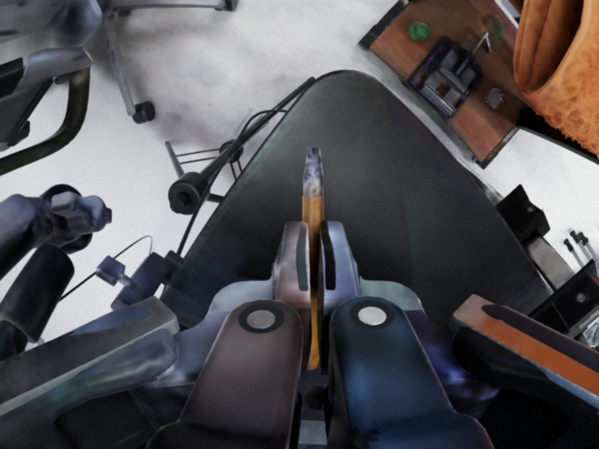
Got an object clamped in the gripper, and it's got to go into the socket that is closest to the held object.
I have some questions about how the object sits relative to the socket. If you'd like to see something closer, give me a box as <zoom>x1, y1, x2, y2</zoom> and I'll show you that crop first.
<zoom>220, 230, 400, 410</zoom>
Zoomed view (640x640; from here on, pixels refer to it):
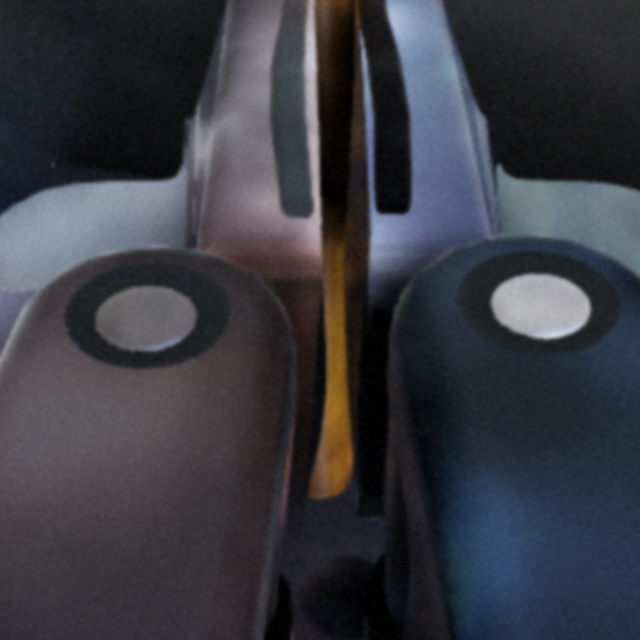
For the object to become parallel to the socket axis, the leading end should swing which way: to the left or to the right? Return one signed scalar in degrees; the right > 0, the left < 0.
-10
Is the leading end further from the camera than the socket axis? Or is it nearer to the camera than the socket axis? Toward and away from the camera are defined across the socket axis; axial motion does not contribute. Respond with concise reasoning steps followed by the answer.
Leading end at (319, 483), socket at (347, 597)
Gap along the axis ≈ 9.3 mm
Pushed straight in, it lands at (307, 529)
Its miss has a component of 53.7 px further from the camera
Scale that way ≈ 8.0 px/mm
Offset = 53.7 / 8.0 = 6.7 mm
So: Further
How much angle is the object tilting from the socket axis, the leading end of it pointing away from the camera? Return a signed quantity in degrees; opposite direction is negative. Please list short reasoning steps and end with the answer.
Leading end at (319, 483)
30 mm back along its center line: (325, 223)
If it were straight, that would be at (373, 276)
The difference has a component of 48.8 px further from the camera
At about 8.18 px/mm, that's 48.8 / 8.18 = 6.0 mm
Its rear end leans asin(6.0 / 30) = 12° that way, so its leading end points nearer to the camera
So: -12
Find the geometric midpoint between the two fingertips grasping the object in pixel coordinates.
(327, 97)
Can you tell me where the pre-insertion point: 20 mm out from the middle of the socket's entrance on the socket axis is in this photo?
(385, 495)
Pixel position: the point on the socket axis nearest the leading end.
(363, 554)
